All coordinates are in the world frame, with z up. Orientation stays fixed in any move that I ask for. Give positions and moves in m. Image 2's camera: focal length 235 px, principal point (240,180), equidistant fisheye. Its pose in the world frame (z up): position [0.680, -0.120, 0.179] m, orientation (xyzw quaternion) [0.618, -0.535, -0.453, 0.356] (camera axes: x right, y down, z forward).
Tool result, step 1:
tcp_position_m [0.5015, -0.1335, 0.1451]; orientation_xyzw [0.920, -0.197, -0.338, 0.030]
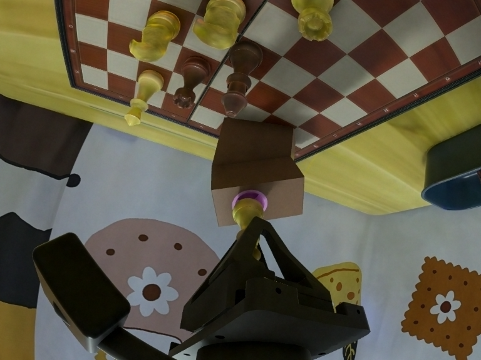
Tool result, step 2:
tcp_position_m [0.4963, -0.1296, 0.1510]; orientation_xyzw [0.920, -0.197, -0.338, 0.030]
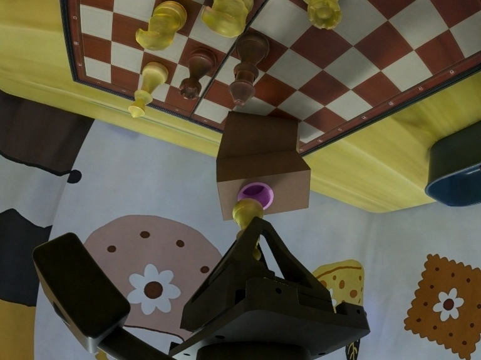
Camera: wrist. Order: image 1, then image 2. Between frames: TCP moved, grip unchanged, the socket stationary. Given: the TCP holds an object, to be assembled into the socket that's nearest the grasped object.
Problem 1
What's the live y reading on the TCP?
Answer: -0.1296 m
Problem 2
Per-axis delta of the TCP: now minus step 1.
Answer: [-0.0052, 0.0039, 0.0059]
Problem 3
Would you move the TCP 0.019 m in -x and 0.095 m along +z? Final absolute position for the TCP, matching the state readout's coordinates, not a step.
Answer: [0.4773, -0.1296, 0.2460]
